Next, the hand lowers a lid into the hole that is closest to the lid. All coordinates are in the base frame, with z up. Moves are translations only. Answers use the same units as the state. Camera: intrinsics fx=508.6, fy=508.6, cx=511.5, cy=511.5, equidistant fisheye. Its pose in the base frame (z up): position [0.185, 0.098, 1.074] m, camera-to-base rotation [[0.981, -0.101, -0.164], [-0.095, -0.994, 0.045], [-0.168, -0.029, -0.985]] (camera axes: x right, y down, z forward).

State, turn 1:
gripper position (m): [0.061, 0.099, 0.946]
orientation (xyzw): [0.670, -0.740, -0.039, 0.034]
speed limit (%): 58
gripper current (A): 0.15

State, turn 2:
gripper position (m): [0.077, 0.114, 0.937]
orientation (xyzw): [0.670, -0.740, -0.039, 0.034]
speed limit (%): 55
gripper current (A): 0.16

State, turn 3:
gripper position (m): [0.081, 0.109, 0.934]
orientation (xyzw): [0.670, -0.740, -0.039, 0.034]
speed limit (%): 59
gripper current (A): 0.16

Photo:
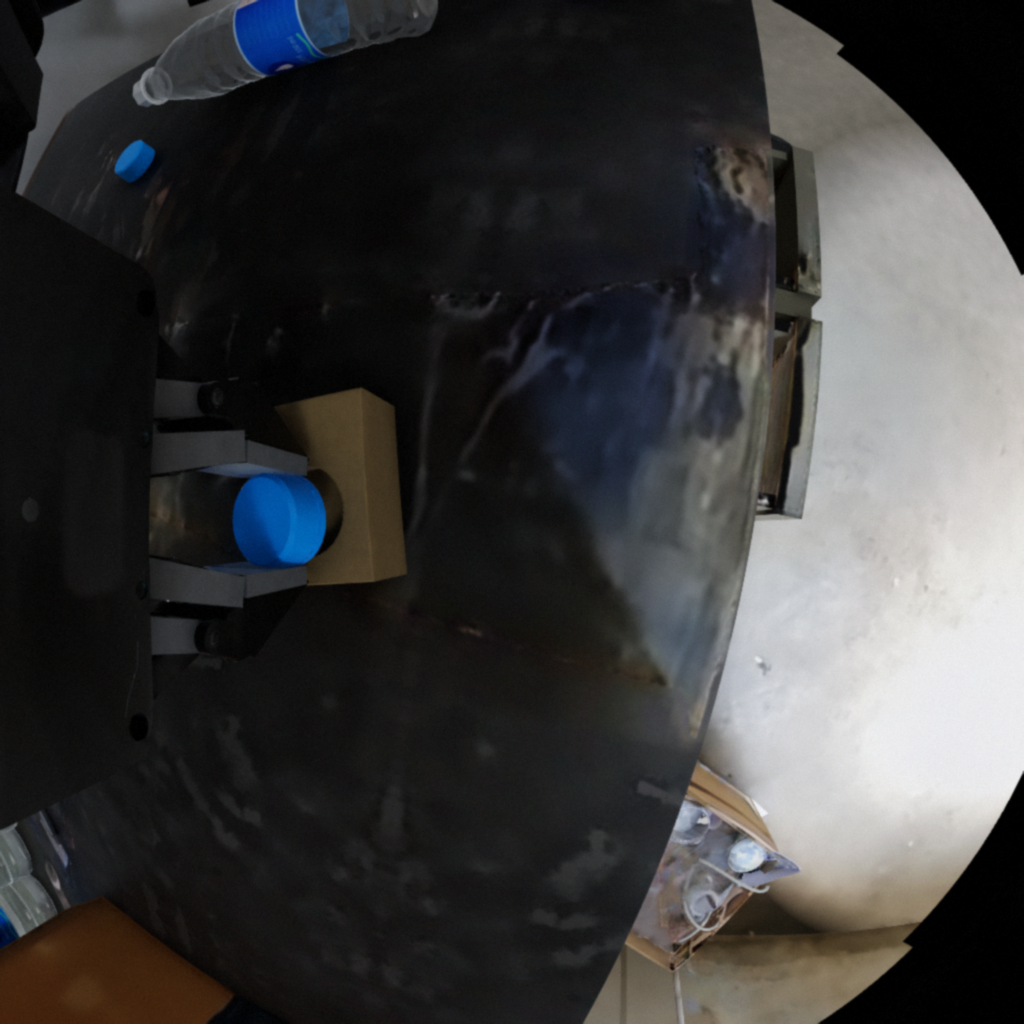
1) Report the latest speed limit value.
59%
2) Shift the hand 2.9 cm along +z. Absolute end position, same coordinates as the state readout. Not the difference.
[0.081, 0.109, 0.963]
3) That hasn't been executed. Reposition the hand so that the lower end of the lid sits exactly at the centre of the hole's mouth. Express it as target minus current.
[0.000, 0.003, -0.007]
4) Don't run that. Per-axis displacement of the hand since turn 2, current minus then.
[0.004, -0.005, -0.003]
